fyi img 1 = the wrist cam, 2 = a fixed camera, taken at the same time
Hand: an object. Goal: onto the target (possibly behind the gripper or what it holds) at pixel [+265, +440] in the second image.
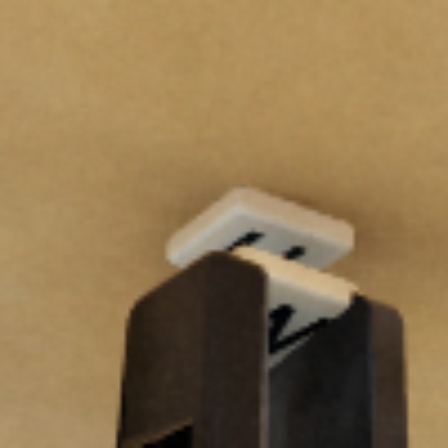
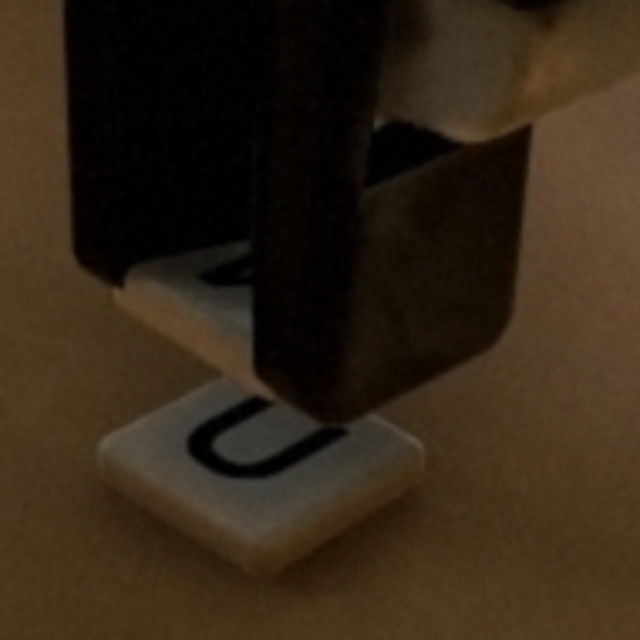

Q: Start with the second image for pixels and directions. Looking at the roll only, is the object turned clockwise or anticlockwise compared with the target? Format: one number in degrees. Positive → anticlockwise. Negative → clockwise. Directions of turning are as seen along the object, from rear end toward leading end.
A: -2.1

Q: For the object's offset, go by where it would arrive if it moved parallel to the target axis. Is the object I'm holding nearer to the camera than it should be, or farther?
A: It's farther than it should be.

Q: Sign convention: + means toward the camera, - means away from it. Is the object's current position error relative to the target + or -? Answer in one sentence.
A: The error is -.

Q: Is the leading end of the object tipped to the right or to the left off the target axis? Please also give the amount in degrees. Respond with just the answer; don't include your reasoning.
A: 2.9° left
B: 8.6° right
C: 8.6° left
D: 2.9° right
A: C

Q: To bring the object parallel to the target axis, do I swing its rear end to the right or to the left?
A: Left

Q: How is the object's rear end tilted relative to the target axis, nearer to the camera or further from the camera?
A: Further

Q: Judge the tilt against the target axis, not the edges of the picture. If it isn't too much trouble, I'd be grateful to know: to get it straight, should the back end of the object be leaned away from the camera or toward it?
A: Toward

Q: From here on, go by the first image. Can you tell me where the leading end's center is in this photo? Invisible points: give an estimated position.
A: (258, 300)

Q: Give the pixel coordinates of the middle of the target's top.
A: (259, 258)

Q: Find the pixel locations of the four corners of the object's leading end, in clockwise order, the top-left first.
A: (156, 317), (240, 238), (361, 282), (273, 353)

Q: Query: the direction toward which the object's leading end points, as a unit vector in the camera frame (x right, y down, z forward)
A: [-0.09, -0.71, 0.70]

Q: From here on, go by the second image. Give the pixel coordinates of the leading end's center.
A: (277, 333)

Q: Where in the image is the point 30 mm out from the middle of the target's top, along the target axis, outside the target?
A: (273, 100)

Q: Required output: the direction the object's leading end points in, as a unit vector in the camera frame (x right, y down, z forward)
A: [-0.27, 0.88, 0.39]

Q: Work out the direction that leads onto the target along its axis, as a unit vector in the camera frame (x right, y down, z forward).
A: [-0.15, 0.83, 0.54]

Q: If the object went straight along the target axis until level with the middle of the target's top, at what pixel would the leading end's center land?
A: (275, 414)

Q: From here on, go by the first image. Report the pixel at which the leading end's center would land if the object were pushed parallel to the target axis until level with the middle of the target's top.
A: (260, 245)

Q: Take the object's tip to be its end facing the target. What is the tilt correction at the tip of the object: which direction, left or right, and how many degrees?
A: Right, 7.1°

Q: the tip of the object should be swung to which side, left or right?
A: right

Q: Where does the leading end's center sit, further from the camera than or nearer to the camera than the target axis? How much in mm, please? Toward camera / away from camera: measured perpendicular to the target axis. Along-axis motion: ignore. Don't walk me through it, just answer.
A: 3.6 mm nearer
